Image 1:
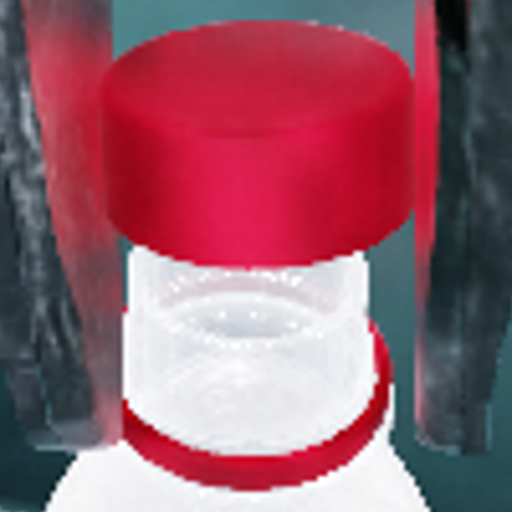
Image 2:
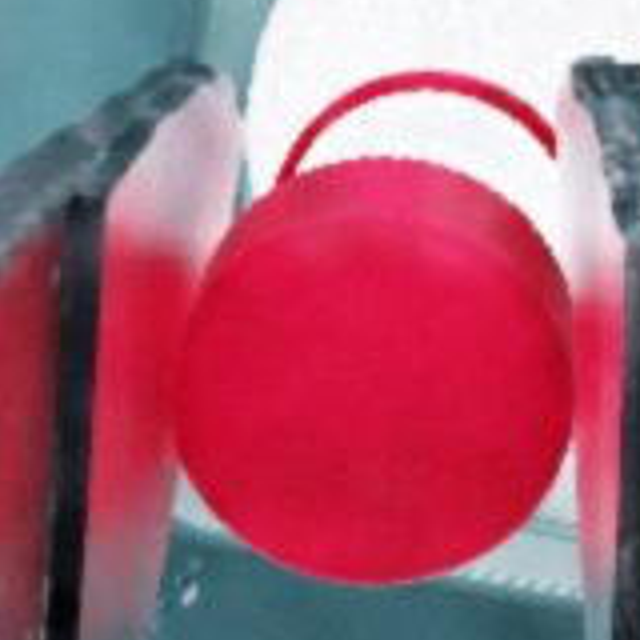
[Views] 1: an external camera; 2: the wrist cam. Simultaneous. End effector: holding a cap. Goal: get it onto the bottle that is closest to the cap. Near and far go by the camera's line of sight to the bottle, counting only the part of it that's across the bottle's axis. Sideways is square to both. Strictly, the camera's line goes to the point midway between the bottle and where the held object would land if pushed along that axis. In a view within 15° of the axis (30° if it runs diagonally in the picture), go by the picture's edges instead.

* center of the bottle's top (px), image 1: (247, 266)
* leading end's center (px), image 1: (258, 191)
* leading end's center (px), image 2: (386, 331)
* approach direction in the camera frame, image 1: [0.01, 0.86, 0.51]
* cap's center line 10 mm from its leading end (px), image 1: (255, 101)
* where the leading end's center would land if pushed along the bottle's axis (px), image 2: (399, 302)
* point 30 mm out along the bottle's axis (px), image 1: (253, 10)
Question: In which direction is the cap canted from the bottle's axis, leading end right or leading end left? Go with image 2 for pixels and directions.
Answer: left
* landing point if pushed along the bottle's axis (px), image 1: (256, 250)
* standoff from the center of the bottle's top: 7.7 mm
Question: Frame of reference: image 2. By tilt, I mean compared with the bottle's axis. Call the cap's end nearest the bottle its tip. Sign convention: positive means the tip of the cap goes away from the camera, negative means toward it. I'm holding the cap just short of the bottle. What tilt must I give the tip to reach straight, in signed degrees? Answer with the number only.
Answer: 6.5
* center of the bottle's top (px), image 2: (409, 274)
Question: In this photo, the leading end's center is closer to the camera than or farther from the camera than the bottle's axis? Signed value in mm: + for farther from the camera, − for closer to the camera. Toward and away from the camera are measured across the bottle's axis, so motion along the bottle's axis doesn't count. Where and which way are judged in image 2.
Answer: +2.7
